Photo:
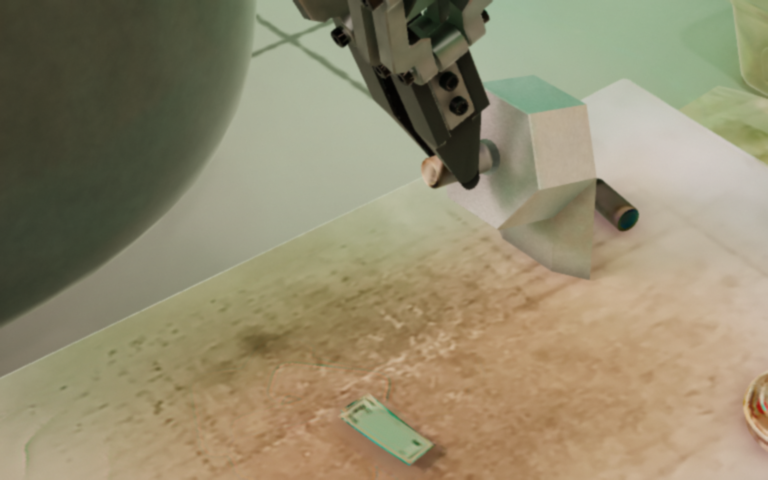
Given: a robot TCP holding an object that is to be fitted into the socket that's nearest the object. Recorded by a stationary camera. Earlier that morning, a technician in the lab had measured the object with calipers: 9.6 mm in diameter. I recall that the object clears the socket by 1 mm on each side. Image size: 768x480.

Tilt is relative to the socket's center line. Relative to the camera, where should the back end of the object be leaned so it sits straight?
Toward the camera
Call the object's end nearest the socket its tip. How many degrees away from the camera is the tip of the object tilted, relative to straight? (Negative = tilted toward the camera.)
-10°
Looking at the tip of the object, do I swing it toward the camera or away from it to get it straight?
Away
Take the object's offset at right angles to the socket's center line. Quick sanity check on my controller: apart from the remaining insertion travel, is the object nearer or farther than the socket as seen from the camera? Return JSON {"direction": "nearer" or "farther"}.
{"direction": "nearer"}
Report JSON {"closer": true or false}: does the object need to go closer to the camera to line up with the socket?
{"closer": false}
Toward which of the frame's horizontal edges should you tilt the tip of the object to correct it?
Toward the bottom edge
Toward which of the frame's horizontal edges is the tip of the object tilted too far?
Toward the top edge
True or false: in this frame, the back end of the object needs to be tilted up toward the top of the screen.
True
